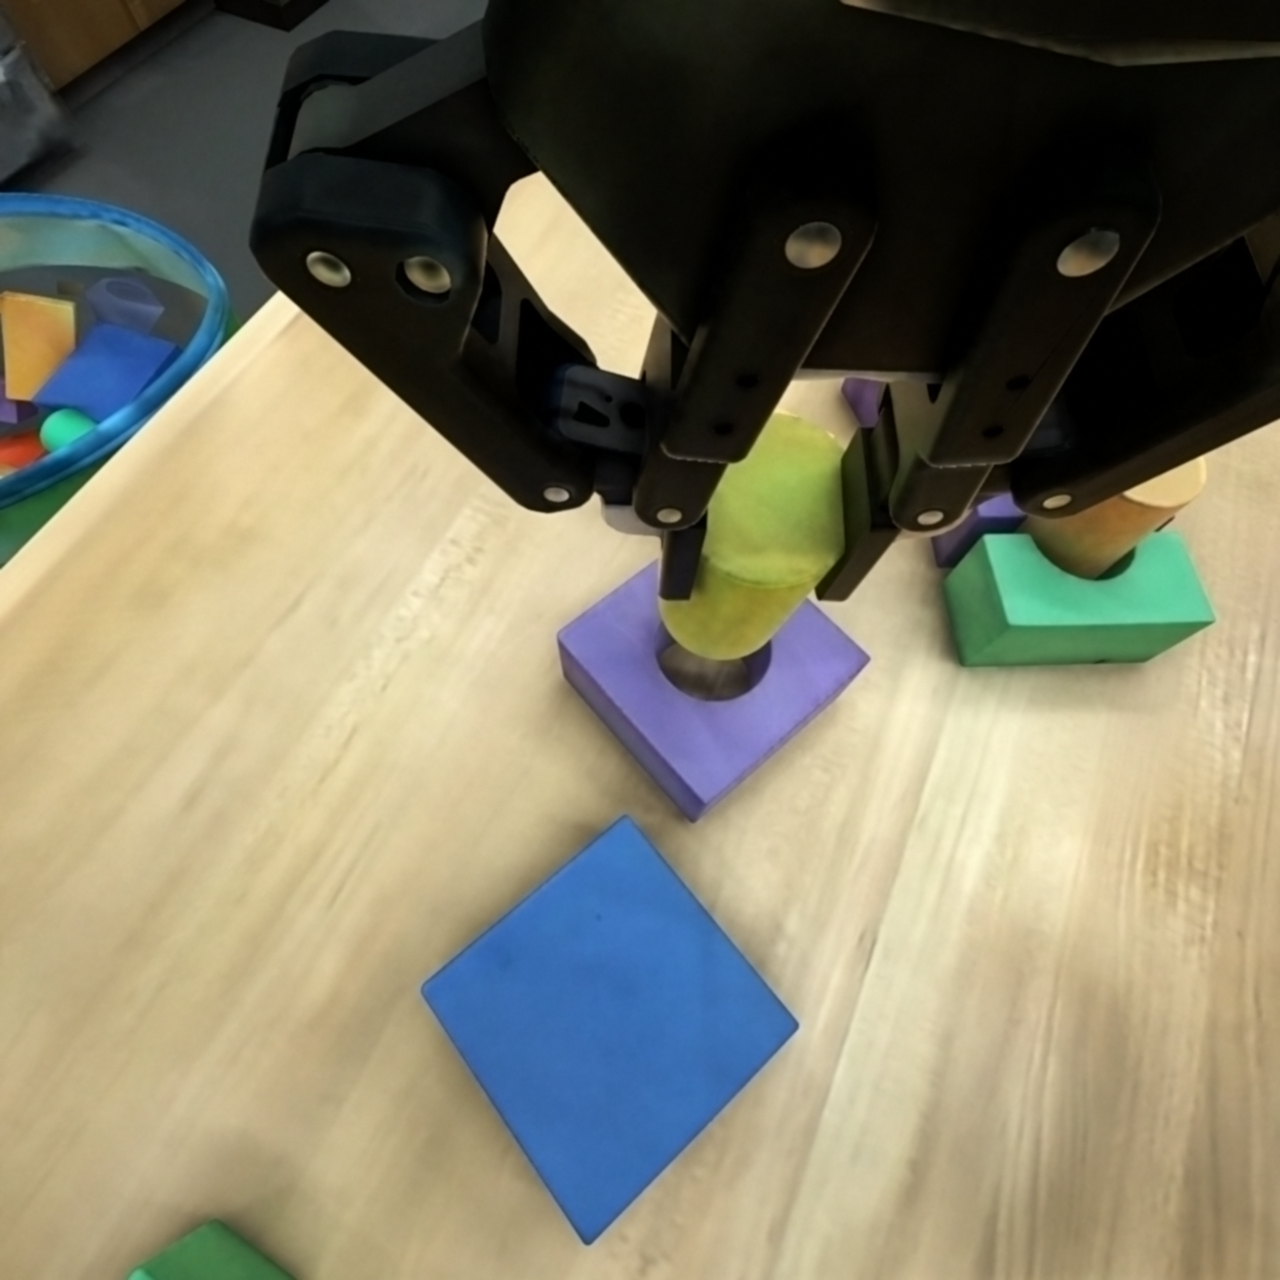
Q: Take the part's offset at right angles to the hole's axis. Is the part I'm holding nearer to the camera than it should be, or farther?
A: It's farther than it should be.
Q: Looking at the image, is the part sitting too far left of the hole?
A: Yes
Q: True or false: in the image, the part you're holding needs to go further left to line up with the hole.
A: False
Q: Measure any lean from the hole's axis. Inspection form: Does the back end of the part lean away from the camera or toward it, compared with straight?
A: The back end leans 11° toward the camera.
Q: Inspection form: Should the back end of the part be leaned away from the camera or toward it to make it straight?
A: The back end should be leaned 11° away from the camera.
